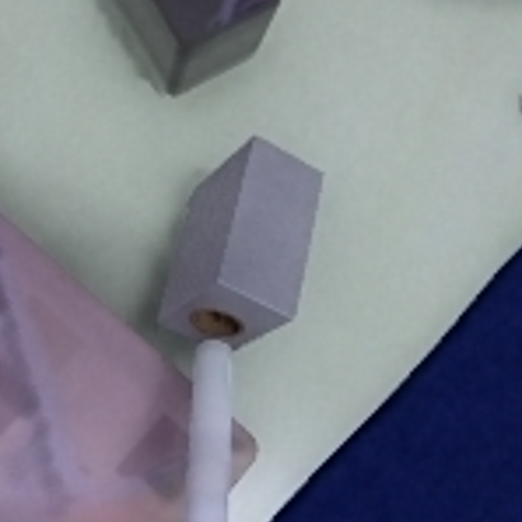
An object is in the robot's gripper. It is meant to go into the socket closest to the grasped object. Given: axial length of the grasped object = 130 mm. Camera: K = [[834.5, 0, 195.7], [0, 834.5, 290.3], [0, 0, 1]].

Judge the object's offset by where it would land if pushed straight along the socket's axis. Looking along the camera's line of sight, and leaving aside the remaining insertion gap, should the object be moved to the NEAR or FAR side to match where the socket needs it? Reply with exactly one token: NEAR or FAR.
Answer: NEAR
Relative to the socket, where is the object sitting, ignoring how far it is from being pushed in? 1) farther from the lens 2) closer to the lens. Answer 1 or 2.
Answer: 1
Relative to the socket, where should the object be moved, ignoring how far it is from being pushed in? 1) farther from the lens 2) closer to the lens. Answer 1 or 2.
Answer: 2
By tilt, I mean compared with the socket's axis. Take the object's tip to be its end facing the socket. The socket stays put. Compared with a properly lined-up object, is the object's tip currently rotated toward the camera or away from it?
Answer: The tip is rotated 13° away from the camera.
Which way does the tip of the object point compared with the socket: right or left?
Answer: Left
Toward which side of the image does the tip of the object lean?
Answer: Left
